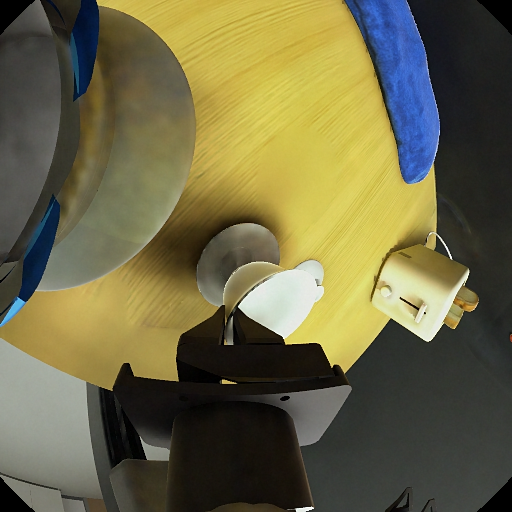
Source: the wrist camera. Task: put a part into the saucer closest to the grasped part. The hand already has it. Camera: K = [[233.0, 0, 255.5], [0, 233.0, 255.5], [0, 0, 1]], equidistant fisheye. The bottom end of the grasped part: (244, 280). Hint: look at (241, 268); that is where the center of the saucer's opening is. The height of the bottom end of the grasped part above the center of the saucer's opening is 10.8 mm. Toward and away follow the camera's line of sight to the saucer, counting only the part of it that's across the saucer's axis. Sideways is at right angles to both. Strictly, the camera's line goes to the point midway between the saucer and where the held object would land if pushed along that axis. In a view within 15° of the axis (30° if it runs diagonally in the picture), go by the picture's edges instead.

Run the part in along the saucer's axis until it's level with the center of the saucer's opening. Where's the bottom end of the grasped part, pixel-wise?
(239, 274)
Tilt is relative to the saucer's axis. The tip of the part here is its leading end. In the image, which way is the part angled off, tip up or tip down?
Tip up
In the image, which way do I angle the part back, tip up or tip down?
Tip down
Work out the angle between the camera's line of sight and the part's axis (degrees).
46°
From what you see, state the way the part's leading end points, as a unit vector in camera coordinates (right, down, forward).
[-0.50, -0.48, 0.72]
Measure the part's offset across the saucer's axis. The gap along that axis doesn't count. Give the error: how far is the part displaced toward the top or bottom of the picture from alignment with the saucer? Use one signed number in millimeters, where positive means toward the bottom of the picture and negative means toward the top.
+5.8 mm
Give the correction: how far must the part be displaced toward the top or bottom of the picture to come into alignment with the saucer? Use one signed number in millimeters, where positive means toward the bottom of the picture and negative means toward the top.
-5.8 mm
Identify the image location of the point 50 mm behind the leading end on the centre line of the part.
(273, 314)
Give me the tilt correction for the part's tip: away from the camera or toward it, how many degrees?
Away from the camera, 5°
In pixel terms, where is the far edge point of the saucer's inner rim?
(263, 290)
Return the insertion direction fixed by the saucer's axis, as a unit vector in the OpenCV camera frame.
[-0.50, -0.39, 0.77]
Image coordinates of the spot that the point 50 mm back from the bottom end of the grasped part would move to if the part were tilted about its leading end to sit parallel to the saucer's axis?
(274, 309)
